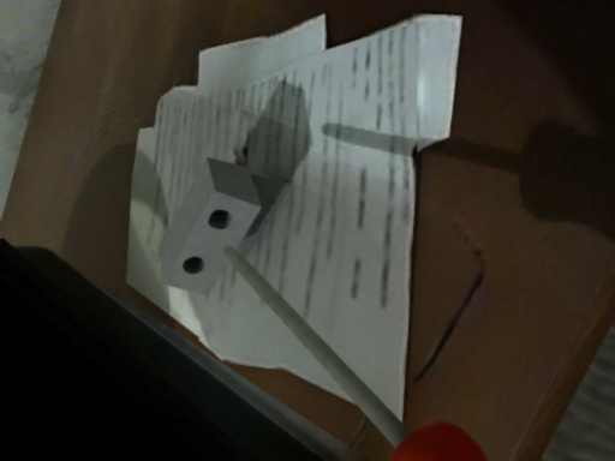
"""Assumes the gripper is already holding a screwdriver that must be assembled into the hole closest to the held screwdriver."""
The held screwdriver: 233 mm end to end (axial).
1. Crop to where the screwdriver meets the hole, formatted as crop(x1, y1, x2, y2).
crop(130, 160, 270, 300)
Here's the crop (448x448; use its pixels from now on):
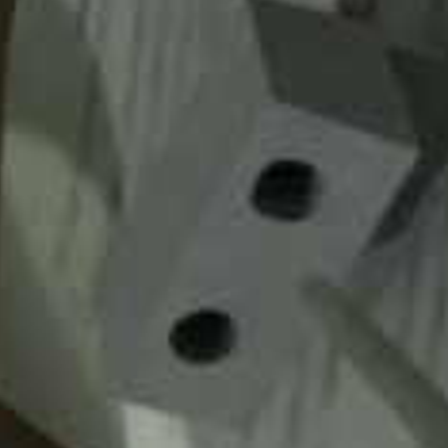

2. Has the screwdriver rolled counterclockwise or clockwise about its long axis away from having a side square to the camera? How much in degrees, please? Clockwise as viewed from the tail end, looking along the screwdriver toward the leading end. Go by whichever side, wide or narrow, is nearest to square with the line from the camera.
Unclear from this view: probably between 8° clockwise and 23° counterclockwise. I'd look again from closer, or from another side.

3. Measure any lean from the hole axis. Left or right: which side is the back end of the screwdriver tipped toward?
Right

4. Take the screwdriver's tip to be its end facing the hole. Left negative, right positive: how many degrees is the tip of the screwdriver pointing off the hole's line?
-16°

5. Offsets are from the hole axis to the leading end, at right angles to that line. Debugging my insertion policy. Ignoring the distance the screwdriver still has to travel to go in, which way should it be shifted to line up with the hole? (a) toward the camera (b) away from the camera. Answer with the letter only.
b

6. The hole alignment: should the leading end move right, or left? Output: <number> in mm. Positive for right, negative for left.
1

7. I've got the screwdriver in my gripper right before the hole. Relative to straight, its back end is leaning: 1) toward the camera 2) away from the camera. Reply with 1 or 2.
1

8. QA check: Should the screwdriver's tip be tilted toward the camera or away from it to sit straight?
The tip should be tilted 7° toward the camera.

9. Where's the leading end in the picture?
(304, 278)

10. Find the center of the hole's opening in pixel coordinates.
(288, 191)

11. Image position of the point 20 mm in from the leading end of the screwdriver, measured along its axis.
(366, 345)

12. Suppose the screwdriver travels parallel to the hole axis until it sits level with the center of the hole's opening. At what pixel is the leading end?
(276, 161)

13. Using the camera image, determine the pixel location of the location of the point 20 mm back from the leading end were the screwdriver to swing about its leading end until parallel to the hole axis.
(327, 374)
